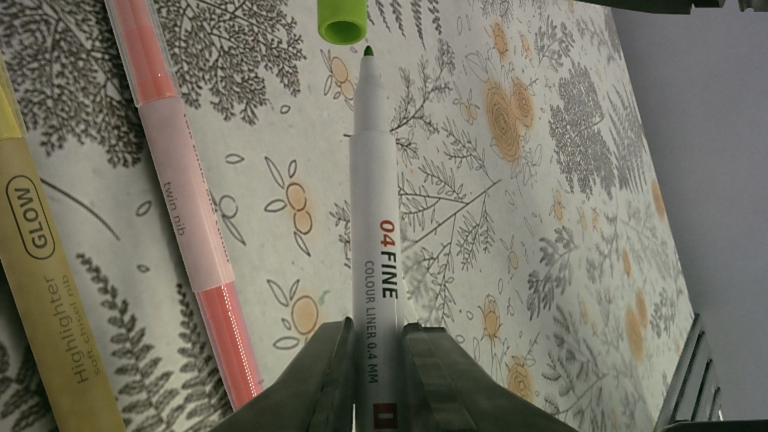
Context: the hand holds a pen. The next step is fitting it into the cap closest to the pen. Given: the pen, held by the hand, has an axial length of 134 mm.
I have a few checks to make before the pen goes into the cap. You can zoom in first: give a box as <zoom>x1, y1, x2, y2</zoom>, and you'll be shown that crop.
<zoom>250, 0, 440, 190</zoom>
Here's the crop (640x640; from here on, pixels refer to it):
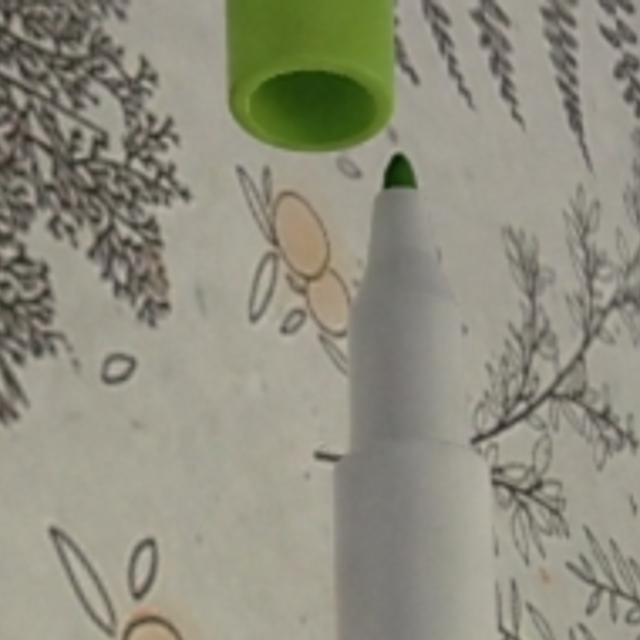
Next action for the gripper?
Shift the pen 0.0057 m to the left and 0.0026 m toward the viewer. Then push it straight in.
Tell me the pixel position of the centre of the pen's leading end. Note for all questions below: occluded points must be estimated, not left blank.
[398, 153]
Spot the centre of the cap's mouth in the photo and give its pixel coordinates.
[311, 106]
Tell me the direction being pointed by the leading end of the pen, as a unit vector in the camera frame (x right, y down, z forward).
[-0.04, -0.94, 0.33]
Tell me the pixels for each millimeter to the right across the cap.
15.1
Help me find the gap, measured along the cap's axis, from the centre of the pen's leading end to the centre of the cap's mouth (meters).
0.0020 m
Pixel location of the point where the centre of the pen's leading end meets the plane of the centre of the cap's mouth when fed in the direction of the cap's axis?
[397, 127]
